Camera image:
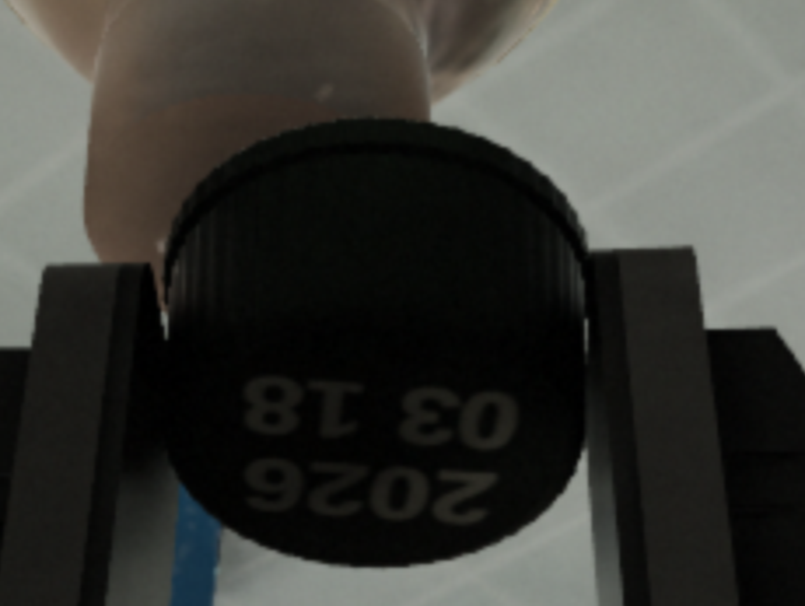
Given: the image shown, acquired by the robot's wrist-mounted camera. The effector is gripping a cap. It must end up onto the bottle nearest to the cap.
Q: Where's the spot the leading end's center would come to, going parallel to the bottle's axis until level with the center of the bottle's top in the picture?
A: (377, 230)

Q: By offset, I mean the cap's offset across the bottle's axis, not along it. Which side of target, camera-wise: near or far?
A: Far.

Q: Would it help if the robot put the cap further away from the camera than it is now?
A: No

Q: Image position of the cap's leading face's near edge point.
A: (387, 114)

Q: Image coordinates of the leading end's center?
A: (377, 270)

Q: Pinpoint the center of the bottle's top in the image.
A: (254, 220)

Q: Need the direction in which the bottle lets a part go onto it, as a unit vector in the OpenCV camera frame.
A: [0.01, -0.78, 0.63]

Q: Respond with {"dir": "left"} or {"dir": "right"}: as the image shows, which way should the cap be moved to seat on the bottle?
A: {"dir": "left"}

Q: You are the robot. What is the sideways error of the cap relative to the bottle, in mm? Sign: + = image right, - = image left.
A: +8.9 mm
